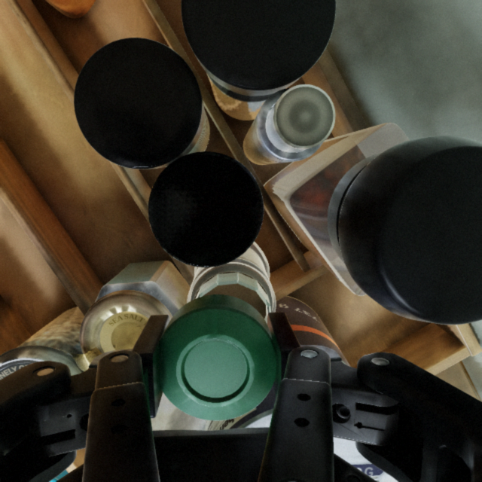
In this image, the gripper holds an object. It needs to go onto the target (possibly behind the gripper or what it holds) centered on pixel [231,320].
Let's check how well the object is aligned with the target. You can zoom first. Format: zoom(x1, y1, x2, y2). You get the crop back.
zoom(160, 250, 360, 450)
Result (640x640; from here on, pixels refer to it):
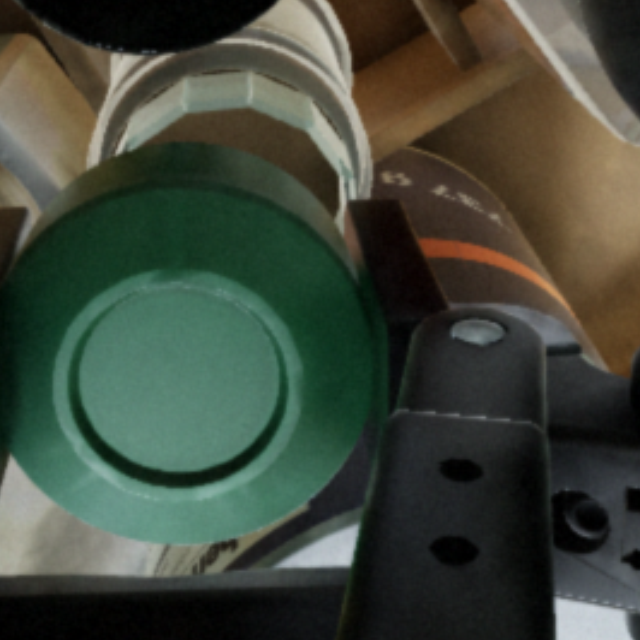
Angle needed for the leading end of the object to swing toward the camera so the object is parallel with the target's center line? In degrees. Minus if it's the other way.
-0.3
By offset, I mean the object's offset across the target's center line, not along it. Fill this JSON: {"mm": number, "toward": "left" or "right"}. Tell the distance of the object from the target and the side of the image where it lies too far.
{"mm": 5.2, "toward": "left"}
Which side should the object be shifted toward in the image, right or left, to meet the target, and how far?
Right, 5.2 mm
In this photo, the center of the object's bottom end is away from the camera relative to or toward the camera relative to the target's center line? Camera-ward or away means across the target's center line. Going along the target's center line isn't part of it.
Away
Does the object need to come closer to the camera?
Yes.
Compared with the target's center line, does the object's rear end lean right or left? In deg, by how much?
Left, 1.0°
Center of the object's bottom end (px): [186, 306]
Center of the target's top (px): [229, 223]
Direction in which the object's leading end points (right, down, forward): [-0.02, -0.18, 0.98]
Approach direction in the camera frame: [-0.03, -0.17, 0.98]
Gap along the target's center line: 20.9 mm
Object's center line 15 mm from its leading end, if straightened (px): [182, 369]
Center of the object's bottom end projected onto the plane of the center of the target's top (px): [189, 238]
